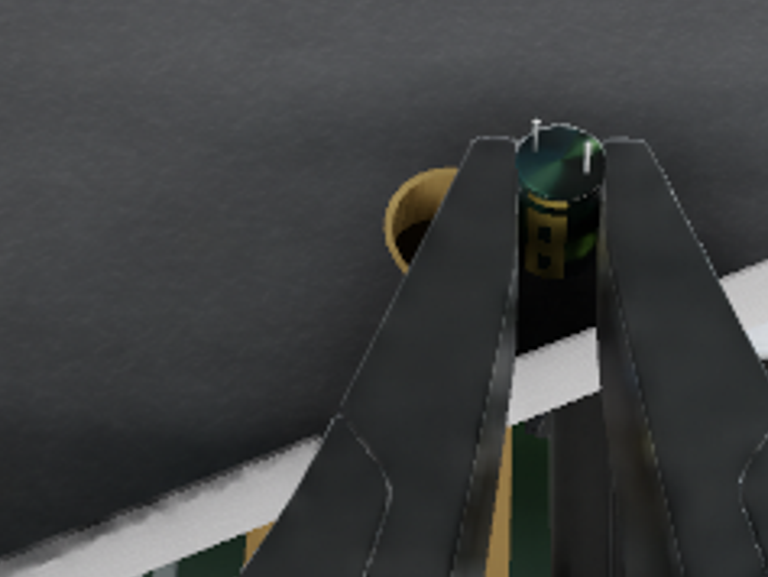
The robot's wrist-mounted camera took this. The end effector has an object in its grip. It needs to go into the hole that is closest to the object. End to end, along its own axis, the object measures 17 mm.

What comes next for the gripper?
Tilt the object's rear end 10 degrees right and 8 degrees closer to the camera, pivoting on its leading end. Shift the object 9.7 mm left. Then slide it straight in.
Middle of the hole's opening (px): [452, 230]
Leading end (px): [556, 245]
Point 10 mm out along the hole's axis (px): [464, 186]
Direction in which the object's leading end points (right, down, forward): [-0.10, 0.57, 0.82]
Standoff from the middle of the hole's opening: 4.2 mm
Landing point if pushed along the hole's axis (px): [549, 262]
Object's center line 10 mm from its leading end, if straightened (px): [574, 201]
